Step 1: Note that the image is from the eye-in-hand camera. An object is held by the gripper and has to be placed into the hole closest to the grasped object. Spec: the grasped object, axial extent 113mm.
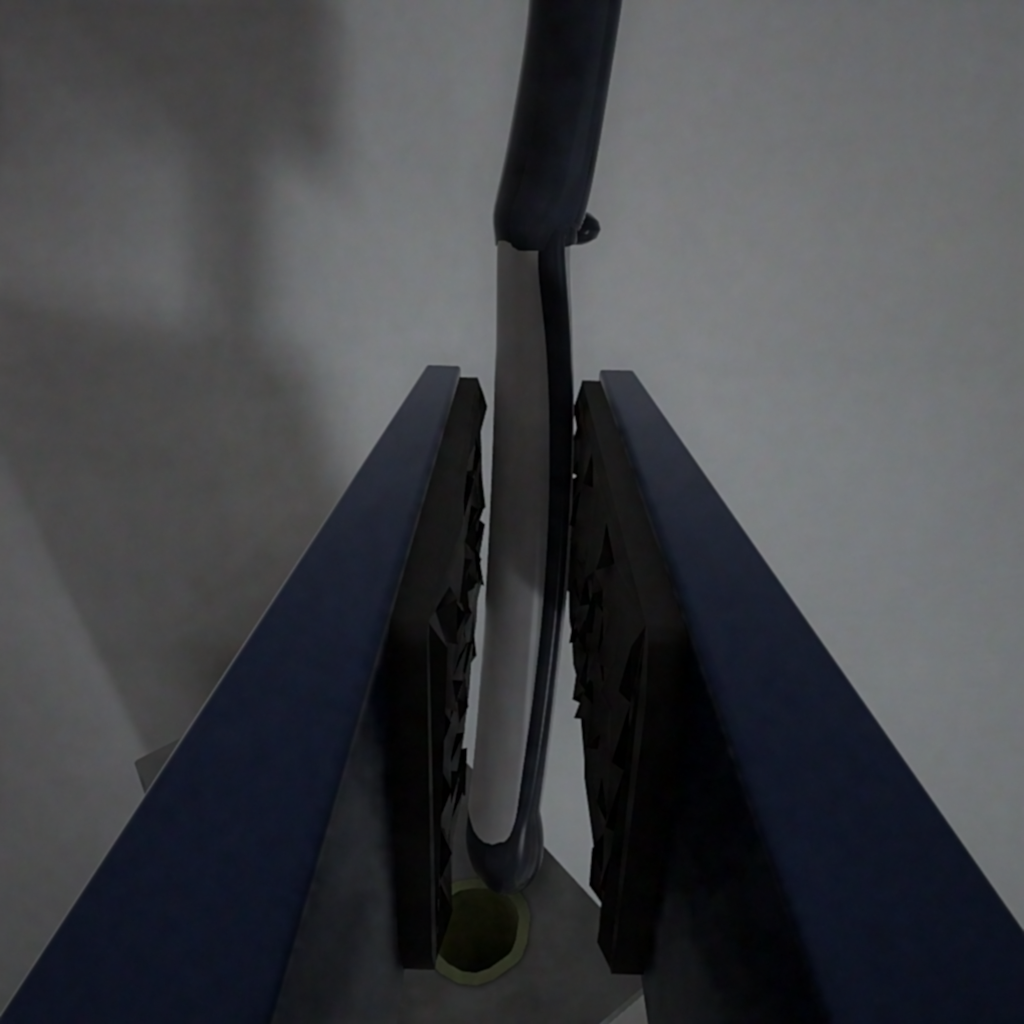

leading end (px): (502, 871)
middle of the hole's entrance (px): (474, 927)
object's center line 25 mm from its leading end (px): (511, 721)
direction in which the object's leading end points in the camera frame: [-0.05, 0.91, 0.41]
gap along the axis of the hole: 7.2 mm
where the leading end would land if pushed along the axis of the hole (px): (511, 906)

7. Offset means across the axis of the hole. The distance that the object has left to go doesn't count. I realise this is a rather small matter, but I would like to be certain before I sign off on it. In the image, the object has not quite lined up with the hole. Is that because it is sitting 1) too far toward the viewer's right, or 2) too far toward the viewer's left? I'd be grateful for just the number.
1

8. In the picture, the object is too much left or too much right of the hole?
Too much right

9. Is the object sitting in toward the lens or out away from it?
out

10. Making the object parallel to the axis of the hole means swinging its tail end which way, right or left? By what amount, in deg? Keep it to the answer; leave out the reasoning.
13° left

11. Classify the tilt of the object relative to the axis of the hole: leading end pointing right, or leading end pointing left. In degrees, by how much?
13° left
